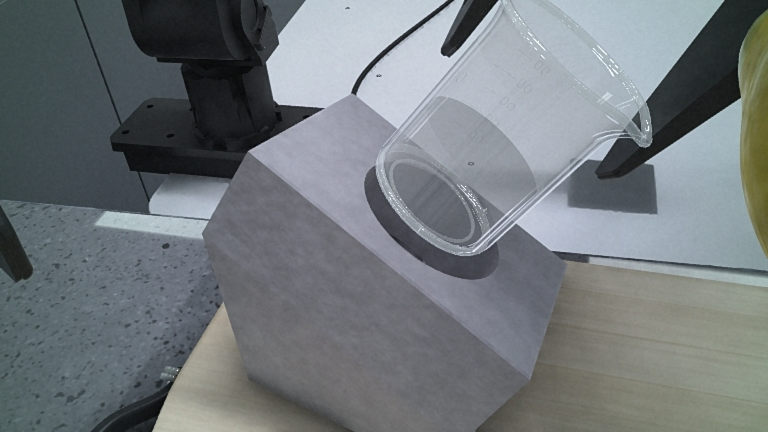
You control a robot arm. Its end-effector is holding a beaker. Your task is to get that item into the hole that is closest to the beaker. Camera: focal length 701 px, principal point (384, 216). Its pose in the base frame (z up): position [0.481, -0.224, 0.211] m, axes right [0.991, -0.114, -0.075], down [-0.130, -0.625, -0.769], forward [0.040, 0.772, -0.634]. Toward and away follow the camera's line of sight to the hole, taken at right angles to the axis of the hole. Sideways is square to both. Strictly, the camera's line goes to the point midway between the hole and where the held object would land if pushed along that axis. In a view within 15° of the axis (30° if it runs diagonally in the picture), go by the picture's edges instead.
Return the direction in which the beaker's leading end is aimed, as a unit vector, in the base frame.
[-0.64, 0.08, -0.76]
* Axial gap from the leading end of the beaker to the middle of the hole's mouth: 3.4 mm
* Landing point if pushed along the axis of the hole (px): (424, 209)
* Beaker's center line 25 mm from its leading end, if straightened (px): (480, 138)

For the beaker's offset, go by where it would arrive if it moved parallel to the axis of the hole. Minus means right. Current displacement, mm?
3.5 mm

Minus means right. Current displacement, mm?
3.5 mm

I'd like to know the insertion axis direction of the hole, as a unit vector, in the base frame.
[-0.57, 0.03, -0.82]
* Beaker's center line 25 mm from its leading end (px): (487, 144)
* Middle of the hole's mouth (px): (433, 217)

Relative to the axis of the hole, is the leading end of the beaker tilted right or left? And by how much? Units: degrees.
6° left

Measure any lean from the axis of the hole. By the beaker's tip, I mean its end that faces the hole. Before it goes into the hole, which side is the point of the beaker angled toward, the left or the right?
It's angled toward the left.
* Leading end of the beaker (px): (430, 201)

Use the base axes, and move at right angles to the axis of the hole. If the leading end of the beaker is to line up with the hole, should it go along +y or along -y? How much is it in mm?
1.9 mm -y
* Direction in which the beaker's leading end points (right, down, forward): [-0.59, 0.62, 0.52]

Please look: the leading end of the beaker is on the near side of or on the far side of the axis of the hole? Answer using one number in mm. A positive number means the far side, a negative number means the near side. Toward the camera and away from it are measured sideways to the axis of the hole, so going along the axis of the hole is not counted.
+0.2
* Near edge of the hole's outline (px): (407, 251)
